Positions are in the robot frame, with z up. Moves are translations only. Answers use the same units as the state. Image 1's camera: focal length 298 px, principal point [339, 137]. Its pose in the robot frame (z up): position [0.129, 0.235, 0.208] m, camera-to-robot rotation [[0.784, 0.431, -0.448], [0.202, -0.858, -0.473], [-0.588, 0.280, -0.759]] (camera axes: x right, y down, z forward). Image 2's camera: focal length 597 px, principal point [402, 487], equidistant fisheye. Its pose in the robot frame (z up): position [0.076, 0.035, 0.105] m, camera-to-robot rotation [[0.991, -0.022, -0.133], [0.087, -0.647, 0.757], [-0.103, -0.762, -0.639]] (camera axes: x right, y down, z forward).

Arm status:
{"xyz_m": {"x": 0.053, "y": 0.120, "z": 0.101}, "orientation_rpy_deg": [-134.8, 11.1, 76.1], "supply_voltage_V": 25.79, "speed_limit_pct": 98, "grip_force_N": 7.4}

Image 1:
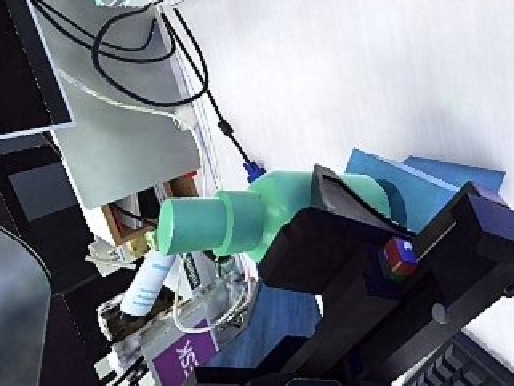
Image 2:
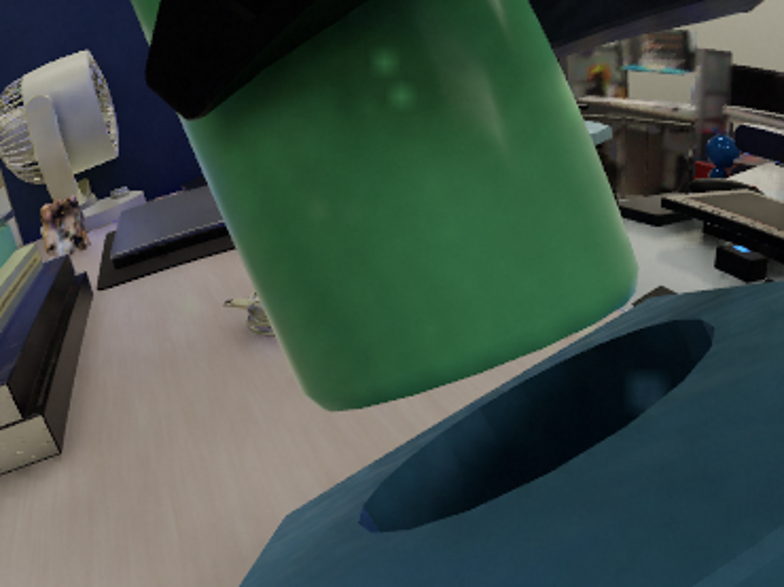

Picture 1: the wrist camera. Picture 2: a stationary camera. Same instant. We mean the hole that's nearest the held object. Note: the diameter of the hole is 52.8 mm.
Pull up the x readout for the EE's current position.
0.053 m
